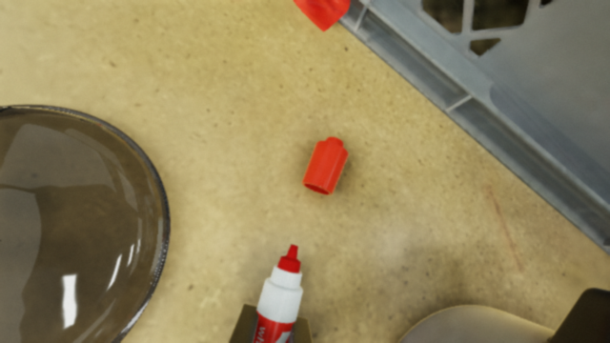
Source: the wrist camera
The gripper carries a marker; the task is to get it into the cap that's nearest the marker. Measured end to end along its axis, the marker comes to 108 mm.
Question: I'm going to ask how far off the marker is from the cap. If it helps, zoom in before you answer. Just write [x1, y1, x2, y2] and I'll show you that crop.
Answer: [190, 110, 420, 340]
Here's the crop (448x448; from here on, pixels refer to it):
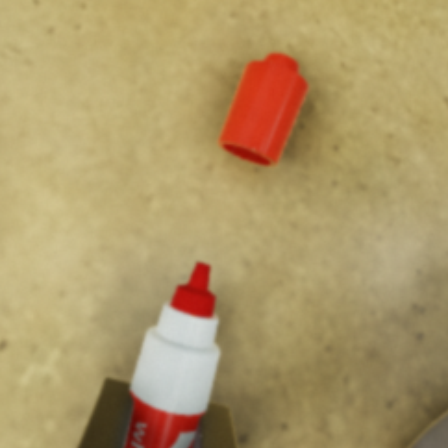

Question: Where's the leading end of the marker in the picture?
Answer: (203, 263)

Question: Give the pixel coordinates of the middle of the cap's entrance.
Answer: (246, 154)

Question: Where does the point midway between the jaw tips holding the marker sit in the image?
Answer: (154, 444)

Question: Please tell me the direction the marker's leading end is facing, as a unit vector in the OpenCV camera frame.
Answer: [0.26, -0.93, 0.25]

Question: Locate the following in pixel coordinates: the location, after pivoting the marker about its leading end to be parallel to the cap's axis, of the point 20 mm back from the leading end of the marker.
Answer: (168, 355)

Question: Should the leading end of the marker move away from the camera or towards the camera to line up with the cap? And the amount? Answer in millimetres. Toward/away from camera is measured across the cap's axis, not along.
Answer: Can't tell exactly from this view: somewhere between 1 mm towards and 9 mm away. I'd look again from closer, or from another side.

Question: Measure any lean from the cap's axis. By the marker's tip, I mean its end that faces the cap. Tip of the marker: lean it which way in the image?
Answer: Right
